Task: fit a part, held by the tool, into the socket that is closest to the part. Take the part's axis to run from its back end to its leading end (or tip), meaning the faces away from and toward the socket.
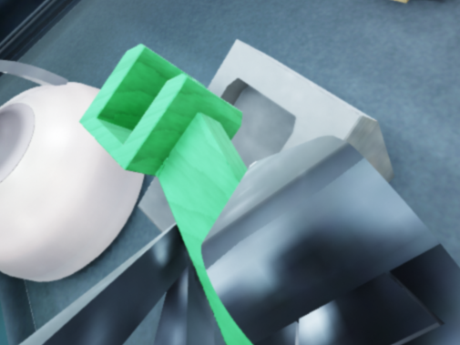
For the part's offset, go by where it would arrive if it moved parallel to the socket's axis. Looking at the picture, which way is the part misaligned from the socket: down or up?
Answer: Up

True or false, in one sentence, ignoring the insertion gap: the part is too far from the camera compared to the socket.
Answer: True, it is too far from the camera.

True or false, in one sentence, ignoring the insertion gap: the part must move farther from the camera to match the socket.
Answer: False, it must not move farther from the camera.

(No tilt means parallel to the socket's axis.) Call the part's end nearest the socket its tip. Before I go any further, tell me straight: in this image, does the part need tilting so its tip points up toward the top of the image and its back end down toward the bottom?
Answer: Yes

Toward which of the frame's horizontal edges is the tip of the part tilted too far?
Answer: Toward the bottom edge

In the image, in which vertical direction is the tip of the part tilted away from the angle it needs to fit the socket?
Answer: Down

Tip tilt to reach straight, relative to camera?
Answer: 1.6° toward the camera.

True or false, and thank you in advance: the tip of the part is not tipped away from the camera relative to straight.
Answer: False

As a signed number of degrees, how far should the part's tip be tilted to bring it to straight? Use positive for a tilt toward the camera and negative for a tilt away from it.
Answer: +1.6°
